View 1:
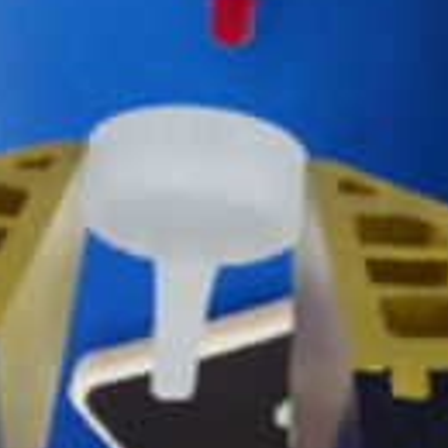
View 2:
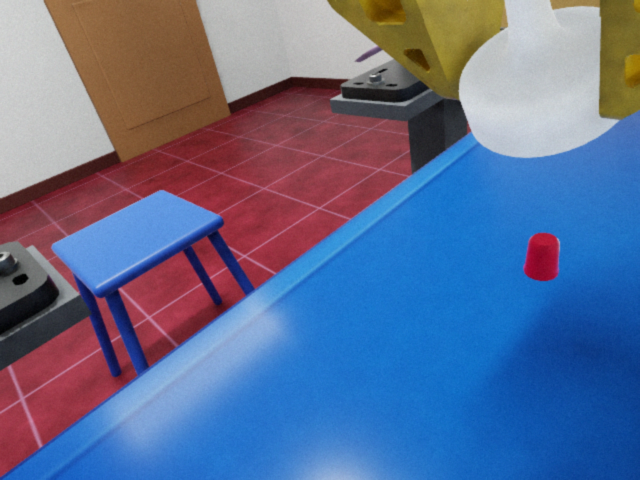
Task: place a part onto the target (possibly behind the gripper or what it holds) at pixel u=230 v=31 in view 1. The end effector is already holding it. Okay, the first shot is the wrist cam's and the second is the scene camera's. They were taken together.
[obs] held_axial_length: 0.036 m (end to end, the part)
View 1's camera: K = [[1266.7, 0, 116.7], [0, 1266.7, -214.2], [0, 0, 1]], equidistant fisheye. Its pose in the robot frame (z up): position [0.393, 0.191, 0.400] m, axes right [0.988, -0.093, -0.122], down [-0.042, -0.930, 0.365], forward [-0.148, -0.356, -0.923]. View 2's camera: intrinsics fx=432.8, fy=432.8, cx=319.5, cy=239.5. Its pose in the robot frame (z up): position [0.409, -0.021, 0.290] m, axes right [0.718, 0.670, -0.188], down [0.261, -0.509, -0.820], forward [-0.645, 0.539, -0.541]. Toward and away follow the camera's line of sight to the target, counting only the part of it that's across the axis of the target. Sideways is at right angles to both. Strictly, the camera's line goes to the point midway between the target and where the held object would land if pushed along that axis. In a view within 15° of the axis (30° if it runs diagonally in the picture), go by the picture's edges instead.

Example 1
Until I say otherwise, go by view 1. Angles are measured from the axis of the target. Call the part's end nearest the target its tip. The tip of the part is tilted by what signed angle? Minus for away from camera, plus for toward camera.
+26°

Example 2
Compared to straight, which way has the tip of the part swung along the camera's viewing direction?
Toward the camera

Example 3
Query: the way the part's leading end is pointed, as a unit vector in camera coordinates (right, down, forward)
[0.12, -0.74, 0.66]

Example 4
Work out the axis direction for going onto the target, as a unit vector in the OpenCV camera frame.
[0.12, -0.37, 0.92]

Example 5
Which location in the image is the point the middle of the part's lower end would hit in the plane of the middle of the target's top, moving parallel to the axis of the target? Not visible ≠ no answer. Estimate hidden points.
(211, 28)

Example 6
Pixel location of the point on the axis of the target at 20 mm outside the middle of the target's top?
(224, 100)

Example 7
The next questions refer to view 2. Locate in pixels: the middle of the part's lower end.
(545, 100)

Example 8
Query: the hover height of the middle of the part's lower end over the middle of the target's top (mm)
35 mm

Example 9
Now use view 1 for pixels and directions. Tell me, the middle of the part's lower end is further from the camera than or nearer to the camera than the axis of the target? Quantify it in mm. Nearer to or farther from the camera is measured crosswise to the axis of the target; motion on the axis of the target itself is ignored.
0 mm

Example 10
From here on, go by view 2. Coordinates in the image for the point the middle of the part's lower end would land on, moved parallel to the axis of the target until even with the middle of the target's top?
(533, 234)

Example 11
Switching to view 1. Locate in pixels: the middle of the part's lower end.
(197, 157)

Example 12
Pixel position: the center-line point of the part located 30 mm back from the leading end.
(176, 353)

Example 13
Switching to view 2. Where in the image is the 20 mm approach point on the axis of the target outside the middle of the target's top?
(552, 167)

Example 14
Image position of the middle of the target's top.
(544, 239)
